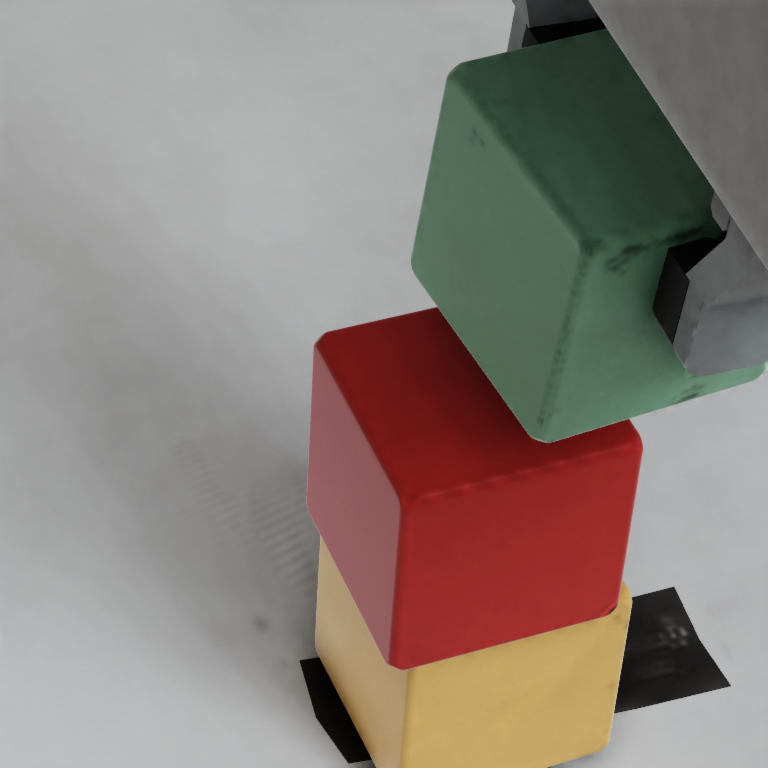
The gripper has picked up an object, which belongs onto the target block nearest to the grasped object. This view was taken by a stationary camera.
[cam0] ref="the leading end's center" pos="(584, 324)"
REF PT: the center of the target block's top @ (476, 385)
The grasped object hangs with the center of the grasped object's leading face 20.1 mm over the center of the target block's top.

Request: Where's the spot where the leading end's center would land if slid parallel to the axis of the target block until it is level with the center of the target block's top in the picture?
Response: (572, 406)

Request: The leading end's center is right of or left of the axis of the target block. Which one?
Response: right

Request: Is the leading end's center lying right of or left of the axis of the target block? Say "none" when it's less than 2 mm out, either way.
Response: right

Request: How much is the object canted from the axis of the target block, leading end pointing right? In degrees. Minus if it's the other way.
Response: -5.1

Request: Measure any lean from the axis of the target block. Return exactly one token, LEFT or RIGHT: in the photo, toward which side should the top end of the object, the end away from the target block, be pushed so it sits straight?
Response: LEFT

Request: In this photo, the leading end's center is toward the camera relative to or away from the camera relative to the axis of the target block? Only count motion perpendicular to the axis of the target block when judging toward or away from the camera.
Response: toward

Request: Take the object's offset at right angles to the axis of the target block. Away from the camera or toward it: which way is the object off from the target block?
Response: toward

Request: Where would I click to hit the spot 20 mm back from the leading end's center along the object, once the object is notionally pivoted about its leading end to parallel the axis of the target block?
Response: (595, 237)

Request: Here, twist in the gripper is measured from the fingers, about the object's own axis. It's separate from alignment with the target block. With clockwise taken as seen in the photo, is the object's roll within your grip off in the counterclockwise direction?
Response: Yes

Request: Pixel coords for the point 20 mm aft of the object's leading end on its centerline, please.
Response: (605, 241)

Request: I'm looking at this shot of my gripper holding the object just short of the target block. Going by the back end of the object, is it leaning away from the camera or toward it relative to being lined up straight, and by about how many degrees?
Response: Toward the camera, 1.9°

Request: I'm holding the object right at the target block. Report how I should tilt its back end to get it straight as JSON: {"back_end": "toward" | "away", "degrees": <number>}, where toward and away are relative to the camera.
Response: {"back_end": "away", "degrees": 1.9}

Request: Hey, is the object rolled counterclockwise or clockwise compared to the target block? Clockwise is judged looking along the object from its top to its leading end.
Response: counterclockwise

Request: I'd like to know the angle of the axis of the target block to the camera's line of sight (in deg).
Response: 46.9

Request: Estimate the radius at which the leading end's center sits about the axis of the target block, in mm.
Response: 17.9
